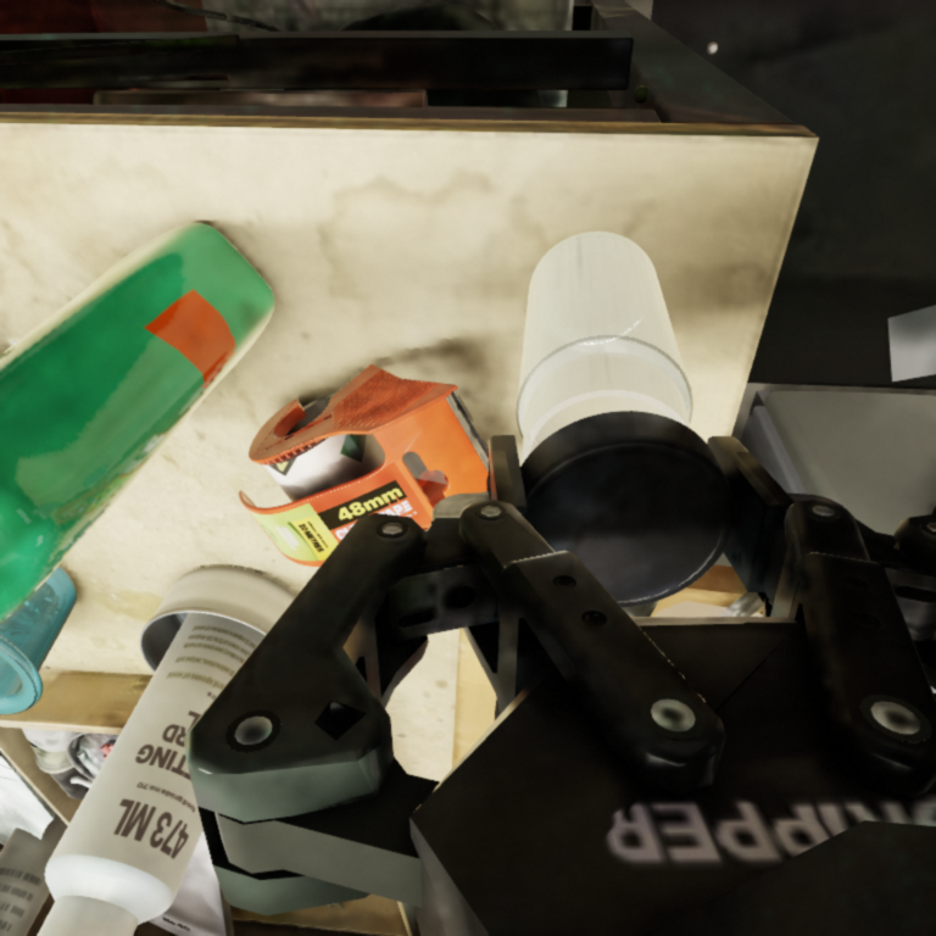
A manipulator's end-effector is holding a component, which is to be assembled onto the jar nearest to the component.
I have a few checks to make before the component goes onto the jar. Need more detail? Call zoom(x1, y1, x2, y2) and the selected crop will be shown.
zoom(400, 330, 780, 710)
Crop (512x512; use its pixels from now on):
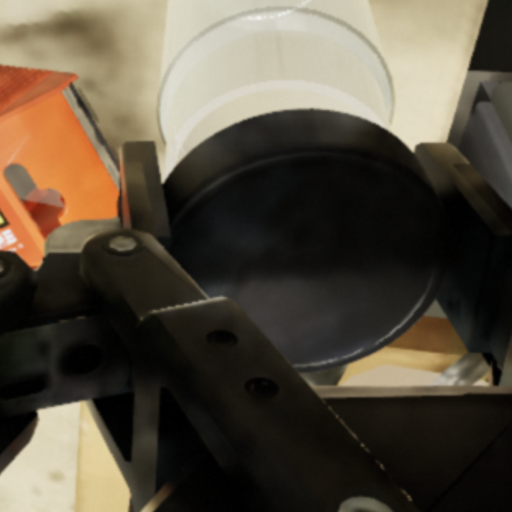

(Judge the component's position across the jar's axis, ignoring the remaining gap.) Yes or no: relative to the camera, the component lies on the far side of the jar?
Yes

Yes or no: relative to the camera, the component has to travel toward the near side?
Yes

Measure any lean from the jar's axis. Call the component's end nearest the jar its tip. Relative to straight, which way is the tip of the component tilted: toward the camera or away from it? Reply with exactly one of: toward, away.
away

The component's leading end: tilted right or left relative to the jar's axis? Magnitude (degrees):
left, 6°

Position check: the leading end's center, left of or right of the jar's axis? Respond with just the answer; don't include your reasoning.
right

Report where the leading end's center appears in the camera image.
x=288, y=229

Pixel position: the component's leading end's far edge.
x=298, y=330

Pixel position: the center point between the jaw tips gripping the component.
x=276, y=181

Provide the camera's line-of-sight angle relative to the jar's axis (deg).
37°

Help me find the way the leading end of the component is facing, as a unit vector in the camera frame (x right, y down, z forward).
[0.01, -0.57, 0.82]

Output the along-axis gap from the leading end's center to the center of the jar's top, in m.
0.0032 m

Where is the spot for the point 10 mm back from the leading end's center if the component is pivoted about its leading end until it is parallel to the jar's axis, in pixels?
x=292, y=267

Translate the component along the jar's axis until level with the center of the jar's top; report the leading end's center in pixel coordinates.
x=287, y=218
